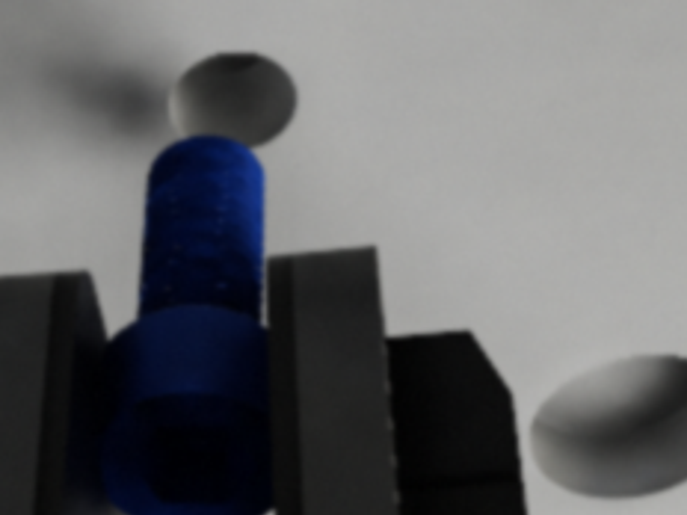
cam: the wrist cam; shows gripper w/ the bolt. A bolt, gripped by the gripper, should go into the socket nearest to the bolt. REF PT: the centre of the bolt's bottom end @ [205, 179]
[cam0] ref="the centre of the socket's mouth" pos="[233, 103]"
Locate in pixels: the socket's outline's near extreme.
[227, 54]

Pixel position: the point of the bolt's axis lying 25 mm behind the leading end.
[195, 429]

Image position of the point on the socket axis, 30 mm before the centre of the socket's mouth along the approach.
[269, 404]

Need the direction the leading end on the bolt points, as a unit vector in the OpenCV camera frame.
[0.06, -0.67, 0.74]

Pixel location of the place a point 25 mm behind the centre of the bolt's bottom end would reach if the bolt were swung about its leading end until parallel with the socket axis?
[232, 438]

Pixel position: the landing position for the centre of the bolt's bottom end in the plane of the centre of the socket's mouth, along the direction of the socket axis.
[200, 125]

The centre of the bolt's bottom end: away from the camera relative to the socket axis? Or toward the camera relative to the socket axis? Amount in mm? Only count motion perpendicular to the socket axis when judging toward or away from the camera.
Away, 1.6 mm

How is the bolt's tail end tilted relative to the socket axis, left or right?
Left

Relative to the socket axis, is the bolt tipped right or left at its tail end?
Left

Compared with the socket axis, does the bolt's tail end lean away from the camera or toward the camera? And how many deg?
Toward, 2°
